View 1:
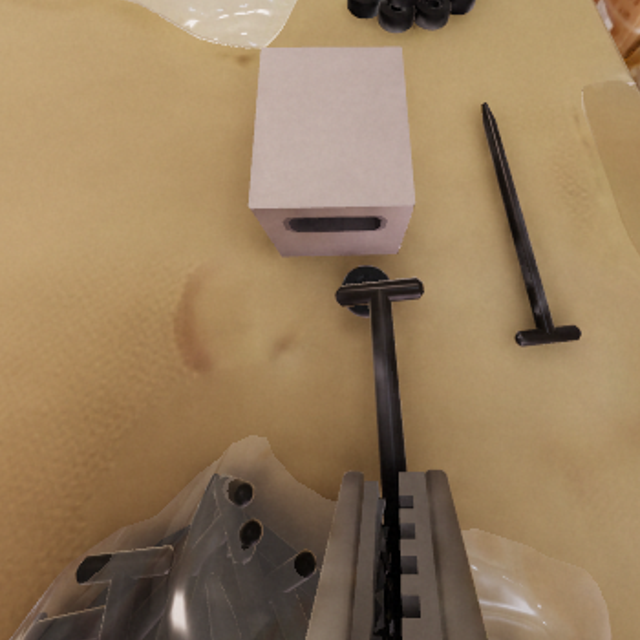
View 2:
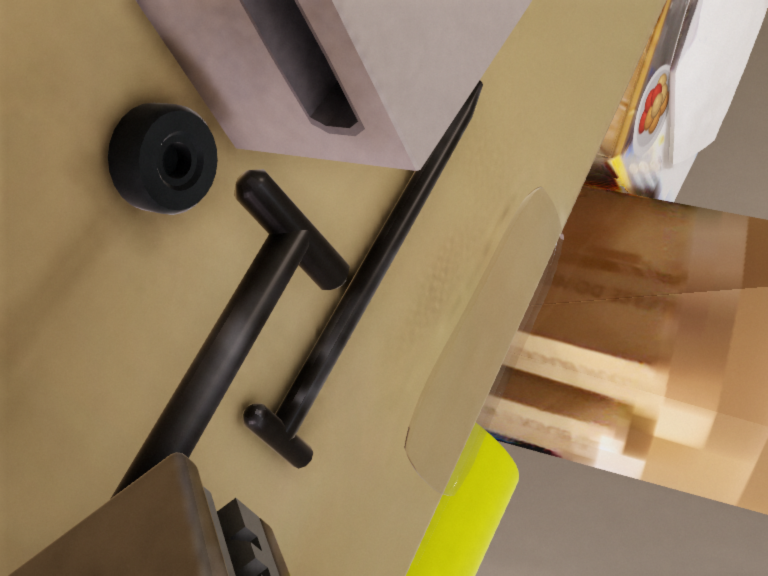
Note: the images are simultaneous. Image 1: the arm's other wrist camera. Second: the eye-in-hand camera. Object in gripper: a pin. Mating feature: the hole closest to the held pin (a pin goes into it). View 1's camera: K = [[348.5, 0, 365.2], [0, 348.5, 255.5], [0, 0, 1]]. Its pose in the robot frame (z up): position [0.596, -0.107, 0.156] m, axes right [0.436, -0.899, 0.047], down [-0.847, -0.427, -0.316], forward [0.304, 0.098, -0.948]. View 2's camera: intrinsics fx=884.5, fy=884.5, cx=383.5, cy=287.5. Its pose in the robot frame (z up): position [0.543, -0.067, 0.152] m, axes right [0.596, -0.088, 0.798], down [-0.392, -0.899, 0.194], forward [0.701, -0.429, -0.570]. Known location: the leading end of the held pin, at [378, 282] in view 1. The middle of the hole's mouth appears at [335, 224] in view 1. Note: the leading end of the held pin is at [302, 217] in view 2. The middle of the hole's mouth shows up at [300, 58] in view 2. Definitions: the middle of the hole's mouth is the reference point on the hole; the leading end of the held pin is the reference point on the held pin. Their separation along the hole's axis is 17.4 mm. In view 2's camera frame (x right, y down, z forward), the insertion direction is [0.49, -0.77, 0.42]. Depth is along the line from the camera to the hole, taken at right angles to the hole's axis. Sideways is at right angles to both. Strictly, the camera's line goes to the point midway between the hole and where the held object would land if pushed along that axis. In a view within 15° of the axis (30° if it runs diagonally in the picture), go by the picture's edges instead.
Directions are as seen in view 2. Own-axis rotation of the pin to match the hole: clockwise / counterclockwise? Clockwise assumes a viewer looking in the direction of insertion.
Clockwise

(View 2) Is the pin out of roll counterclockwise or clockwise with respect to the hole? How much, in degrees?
Counterclockwise, 10.4 degrees

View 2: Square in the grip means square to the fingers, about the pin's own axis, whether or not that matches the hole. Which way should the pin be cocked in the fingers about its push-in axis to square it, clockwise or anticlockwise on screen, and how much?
clockwise, 2.9°

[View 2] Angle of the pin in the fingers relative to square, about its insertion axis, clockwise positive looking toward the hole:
-2.9°

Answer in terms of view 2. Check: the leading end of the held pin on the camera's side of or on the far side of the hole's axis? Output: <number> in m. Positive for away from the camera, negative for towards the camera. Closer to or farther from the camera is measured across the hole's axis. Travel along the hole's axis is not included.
0.001

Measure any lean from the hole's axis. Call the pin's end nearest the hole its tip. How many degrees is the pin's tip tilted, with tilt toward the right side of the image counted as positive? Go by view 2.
-4.5°

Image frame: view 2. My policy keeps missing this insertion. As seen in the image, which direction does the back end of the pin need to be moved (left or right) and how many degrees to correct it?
Left, 4.5 degrees

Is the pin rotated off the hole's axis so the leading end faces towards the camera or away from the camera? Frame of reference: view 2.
Away

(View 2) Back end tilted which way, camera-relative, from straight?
Toward the camera.
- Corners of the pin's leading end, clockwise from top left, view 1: [333, 284], [421, 274], [422, 280], [338, 290]
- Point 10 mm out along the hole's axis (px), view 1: [335, 261]
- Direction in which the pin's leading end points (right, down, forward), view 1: [-0.06, -0.92, 0.40]
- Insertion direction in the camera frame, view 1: [-0.03, -0.95, 0.31]
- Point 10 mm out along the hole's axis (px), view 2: [257, 111]
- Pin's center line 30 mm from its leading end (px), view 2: [179, 429]
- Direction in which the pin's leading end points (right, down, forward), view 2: [0.40, -0.80, 0.45]
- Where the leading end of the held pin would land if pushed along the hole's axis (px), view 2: [372, 120]
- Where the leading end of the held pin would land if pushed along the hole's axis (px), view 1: [375, 212]
